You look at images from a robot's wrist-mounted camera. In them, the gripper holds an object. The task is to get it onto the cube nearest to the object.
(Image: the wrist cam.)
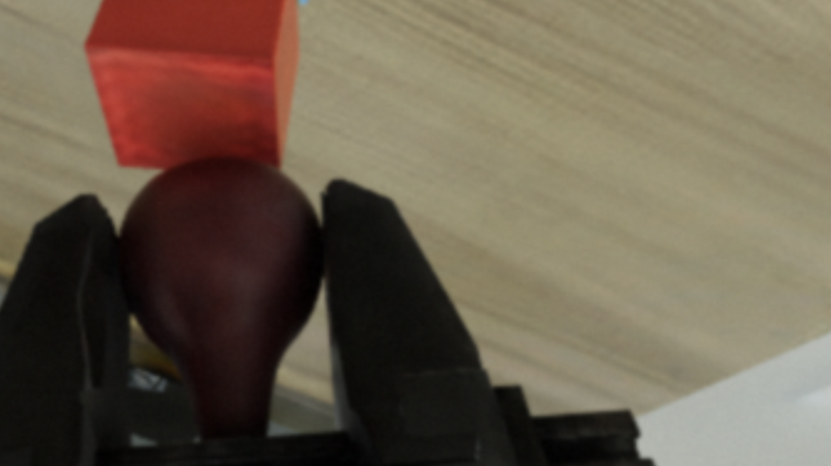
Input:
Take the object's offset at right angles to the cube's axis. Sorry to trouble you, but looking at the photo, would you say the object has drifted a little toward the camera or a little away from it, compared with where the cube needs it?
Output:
away
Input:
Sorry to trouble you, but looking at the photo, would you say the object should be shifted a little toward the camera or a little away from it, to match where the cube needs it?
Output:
toward
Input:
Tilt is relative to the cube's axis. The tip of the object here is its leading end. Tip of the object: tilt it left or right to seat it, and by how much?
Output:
Right by 13.3°
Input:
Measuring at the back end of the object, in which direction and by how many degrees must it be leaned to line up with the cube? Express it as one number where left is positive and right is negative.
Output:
+13.3°
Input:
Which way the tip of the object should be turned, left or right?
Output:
It should be turned to the right.
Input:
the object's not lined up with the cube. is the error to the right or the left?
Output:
to the right
